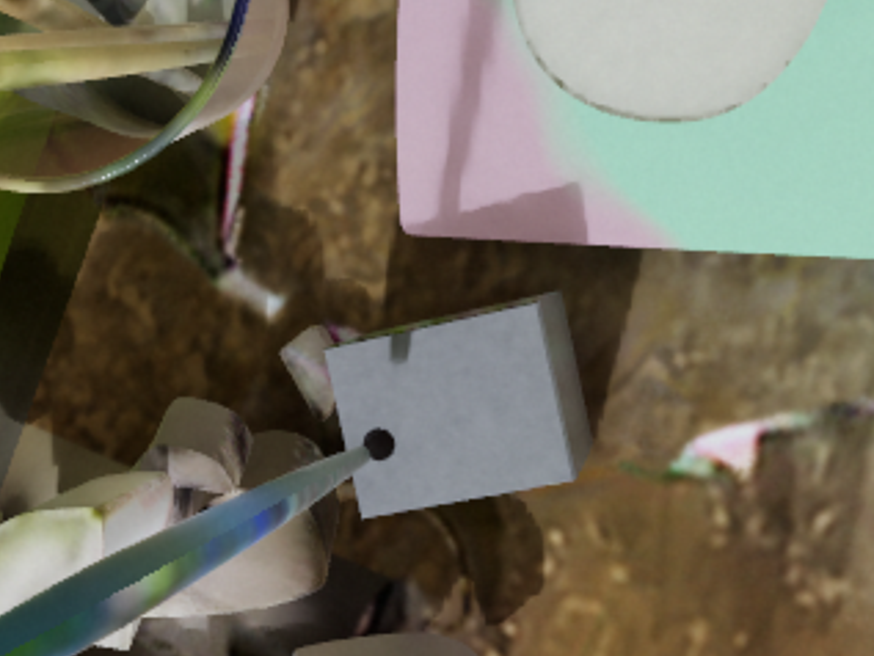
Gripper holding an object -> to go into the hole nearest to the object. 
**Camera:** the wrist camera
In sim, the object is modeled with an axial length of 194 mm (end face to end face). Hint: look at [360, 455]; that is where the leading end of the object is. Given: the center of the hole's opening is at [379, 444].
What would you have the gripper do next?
It's lined up and straight, so slide it straight in.
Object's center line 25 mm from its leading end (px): [326, 476]
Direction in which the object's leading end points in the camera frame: [0.27, -0.13, 0.95]
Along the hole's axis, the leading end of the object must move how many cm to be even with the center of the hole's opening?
Unclear when looking along the axis: probably 0.1 to 2.8 cm. A side view would help.
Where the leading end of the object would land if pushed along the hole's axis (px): [380, 441]
